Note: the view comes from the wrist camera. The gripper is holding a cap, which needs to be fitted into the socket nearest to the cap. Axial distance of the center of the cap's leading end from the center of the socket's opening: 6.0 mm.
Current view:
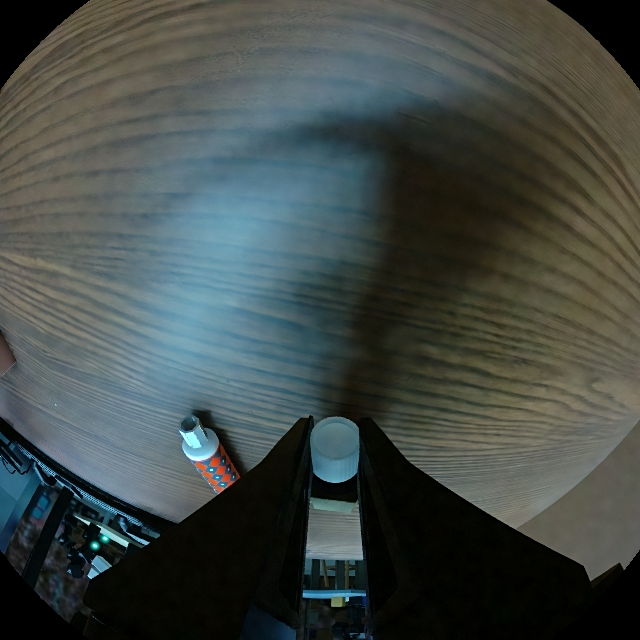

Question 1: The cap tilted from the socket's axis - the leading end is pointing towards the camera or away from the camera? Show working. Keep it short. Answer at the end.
Leading end at (335, 460)
10 mm back along its center line: (335, 447)
If it were straight, that would be at (335, 450)
The difference has a component of 2.5 px away from the camera
At about 2.83 px/mm, that's 2.5 / 2.83 = 0.9 mm
Its tail end leans asin(0.9 / 10) = 5° that way, so its leading end points towards the camera
Final answer: towards

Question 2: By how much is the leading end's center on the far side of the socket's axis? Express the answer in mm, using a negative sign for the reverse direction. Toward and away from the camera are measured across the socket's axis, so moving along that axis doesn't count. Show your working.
Leading end at (335, 460), socket at (337, 465)
Gap along the axis ≈ 6.0 mm
Pushed straight in, it lands at (335, 465)
Its miss has a component of 0.4 px away from the camera
Scale that way ≈ 2.48 px/mm
Offset = 0.4 / 2.48 = 0.2 mm
Final answer: 0.2

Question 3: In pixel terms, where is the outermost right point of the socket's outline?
(362, 465)

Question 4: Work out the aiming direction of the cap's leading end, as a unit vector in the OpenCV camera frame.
[0.03, 0.80, 0.60]

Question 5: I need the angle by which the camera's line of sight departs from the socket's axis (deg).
18°

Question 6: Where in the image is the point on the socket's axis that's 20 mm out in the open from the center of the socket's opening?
(338, 446)

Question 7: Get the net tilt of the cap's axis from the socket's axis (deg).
5°

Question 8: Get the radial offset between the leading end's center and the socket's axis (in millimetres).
1.0 mm
